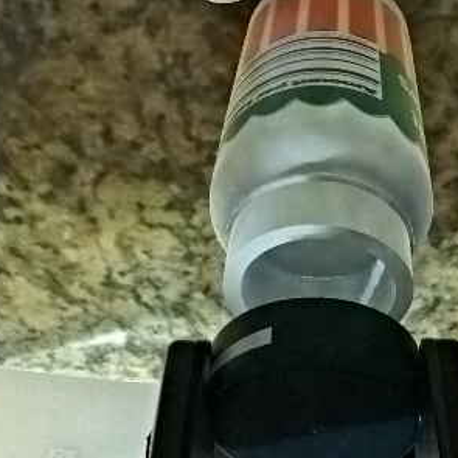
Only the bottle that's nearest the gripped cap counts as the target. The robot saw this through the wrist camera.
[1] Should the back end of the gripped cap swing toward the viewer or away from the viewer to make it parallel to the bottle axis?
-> away
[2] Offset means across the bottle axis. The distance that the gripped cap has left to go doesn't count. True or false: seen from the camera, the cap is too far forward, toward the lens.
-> False
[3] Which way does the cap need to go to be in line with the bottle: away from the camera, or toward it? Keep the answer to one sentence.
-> It needs to go toward the camera.
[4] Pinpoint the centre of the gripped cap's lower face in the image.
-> (314, 367)
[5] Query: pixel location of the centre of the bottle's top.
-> (318, 294)
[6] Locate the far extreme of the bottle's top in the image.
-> (317, 352)
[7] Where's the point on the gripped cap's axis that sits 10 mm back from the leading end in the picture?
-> (314, 410)
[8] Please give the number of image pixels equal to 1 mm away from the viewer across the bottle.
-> 3.3
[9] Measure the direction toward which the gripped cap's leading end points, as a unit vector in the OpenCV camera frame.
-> [-0.06, -0.54, 0.84]
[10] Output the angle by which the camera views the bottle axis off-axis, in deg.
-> 49
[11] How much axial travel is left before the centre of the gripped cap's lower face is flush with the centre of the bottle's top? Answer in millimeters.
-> 14.7 mm
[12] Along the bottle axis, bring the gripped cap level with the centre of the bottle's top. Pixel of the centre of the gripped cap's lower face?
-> (315, 309)
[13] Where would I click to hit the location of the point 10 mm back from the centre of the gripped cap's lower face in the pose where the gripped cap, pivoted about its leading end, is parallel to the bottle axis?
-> (314, 411)
